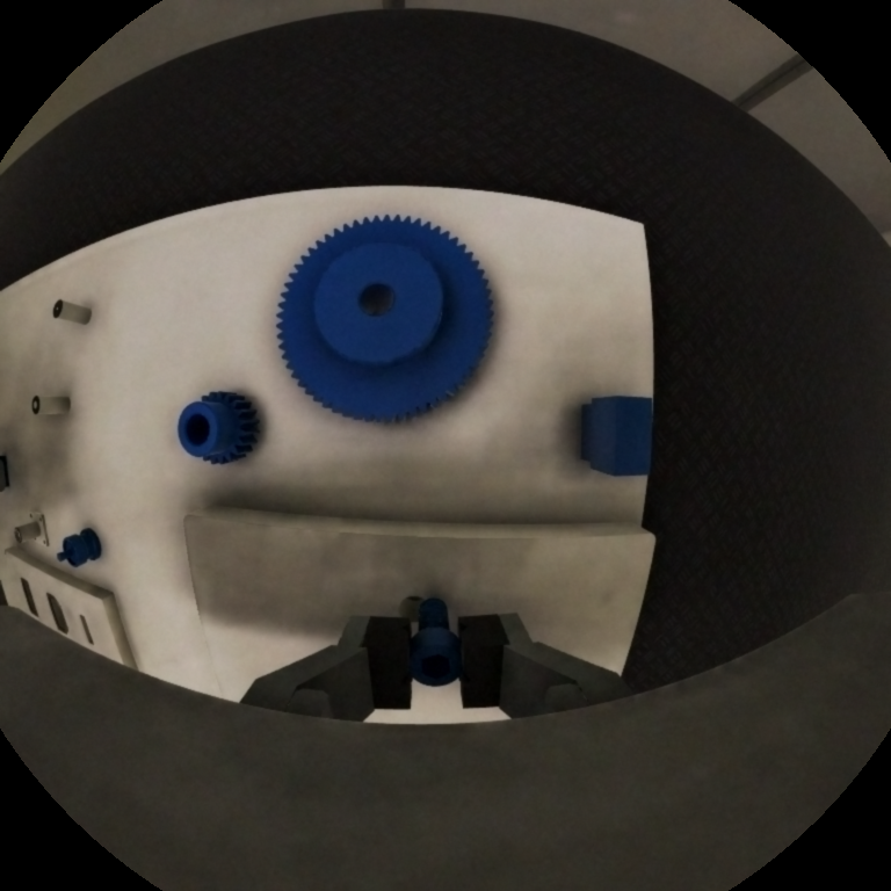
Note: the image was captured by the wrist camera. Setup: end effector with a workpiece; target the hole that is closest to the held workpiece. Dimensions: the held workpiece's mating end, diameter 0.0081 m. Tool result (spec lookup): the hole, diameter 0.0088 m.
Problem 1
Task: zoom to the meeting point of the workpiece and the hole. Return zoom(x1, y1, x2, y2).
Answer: zoom(380, 560, 500, 680)
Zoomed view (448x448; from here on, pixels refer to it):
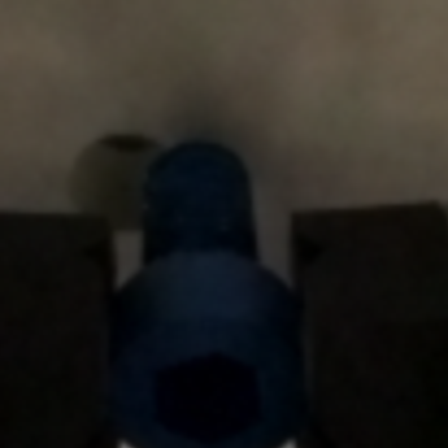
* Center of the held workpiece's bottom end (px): (196,183)
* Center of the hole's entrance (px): (126,185)
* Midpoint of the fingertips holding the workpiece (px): (203,289)
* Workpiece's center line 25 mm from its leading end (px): (206,373)
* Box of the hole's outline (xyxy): [69, 136, 183, 231]
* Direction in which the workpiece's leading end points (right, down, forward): [-0.05, -0.06, 1.00]
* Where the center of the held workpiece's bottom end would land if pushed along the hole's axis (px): (196,178)
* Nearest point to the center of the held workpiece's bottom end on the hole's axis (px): (126,189)

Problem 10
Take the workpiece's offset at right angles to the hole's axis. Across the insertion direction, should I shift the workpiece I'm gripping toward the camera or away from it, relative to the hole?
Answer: I should shift it away from the camera.

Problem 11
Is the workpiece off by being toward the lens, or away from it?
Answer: Toward the lens, 0.7 mm.
